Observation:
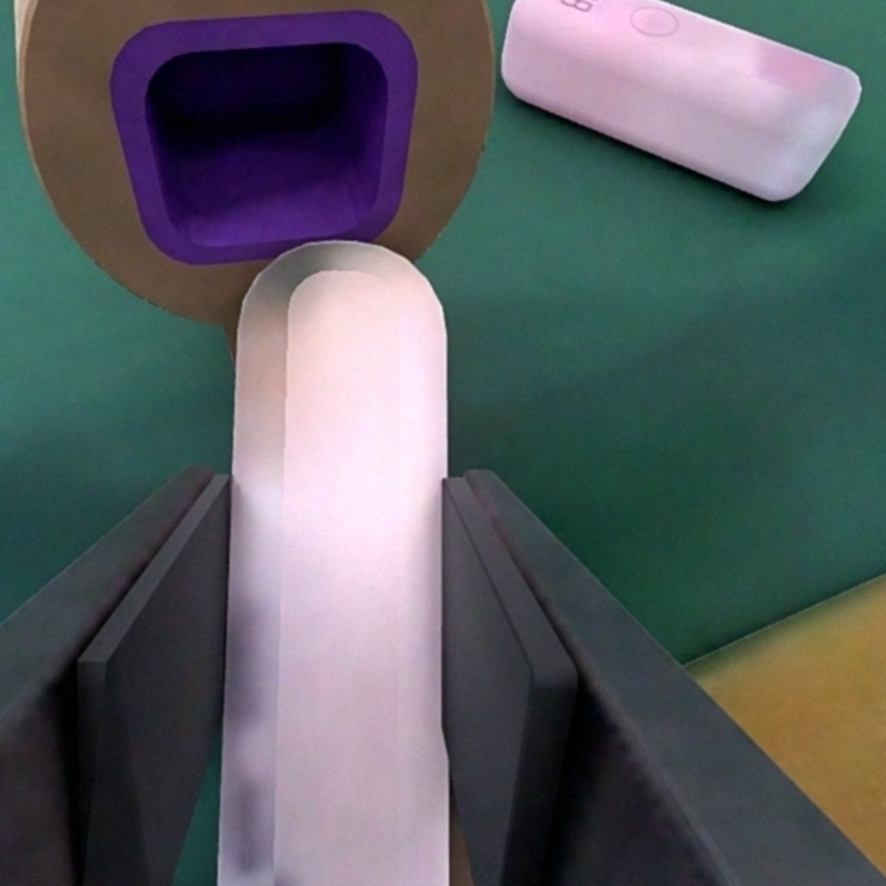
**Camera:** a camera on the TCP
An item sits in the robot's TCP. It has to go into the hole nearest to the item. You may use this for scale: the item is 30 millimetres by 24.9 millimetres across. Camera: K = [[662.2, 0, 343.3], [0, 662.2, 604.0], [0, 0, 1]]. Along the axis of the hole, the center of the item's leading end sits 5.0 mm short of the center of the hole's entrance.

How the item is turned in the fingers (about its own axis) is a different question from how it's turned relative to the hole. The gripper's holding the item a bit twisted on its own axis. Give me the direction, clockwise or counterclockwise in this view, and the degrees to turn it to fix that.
Counterclockwise, 3°
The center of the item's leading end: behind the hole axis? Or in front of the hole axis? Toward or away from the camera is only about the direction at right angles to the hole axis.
Behind
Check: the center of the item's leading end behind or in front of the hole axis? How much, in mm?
Behind, 17.6 mm
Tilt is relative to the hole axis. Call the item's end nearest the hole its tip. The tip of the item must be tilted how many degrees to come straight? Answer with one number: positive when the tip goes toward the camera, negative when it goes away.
-12°
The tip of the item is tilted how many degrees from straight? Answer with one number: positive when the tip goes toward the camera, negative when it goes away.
+12°
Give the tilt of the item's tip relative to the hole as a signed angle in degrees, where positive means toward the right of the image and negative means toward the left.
+15°
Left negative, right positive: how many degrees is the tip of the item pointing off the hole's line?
15°
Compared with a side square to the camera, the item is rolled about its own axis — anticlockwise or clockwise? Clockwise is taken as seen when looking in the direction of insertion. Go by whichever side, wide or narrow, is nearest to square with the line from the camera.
Clockwise
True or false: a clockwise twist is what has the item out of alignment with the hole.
False
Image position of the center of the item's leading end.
(342,275)
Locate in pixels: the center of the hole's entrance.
(272,156)
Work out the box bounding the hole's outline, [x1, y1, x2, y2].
[145, 43, 388, 246]
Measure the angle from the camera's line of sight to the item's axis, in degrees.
57 degrees
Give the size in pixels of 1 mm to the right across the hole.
7.5
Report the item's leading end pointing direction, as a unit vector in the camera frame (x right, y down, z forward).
[0.02, -0.99, 0.12]
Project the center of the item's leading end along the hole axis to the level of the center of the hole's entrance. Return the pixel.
(335,252)
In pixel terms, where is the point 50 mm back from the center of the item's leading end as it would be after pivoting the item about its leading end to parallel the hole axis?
(419,561)
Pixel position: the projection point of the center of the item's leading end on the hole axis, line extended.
(278,182)
